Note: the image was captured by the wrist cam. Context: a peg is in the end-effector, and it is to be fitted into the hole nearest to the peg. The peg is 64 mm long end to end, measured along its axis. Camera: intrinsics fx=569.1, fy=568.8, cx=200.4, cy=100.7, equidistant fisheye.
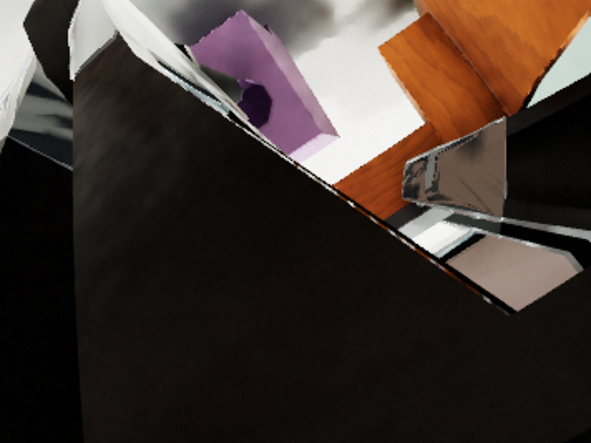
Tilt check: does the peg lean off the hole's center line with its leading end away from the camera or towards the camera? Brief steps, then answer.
Leading end at (233, 94)
50 mm back along its center line: (108, 53)
If it were straight, that would be at (135, 62)
The difference has a component of 29.3 px away from the camera
At about 5.51 px/mm, that's 29.3 / 5.51 = 5.3 mm
Its tail end leans asin(5.3 / 50) = 6° that way, so its leading end points towards the camera
Answer: Towards
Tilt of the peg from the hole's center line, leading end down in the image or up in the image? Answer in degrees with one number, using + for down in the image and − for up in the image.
0
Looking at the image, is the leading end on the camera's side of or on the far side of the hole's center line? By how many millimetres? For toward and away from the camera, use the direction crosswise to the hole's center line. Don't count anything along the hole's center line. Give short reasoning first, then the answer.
Leading end at (233, 94), hole at (245, 105)
Gap along the axis ≈ 2.1 mm
Pushed straight in, it lands at (236, 94)
Its miss has a component of 11.9 px away from the camera
Scale that way ≈ 4.01 px/mm
Offset = 11.9 / 4.01 = 3.0 mm
Answer: Far side, 3.0 mm
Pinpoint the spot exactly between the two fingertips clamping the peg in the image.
(82, 9)
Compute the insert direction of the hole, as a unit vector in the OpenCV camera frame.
[0.36, 0.08, 0.93]
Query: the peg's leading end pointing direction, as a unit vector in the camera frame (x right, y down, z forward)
[0.45, 0.12, 0.89]
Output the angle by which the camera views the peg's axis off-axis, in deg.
25 degrees
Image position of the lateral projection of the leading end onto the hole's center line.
(242, 105)
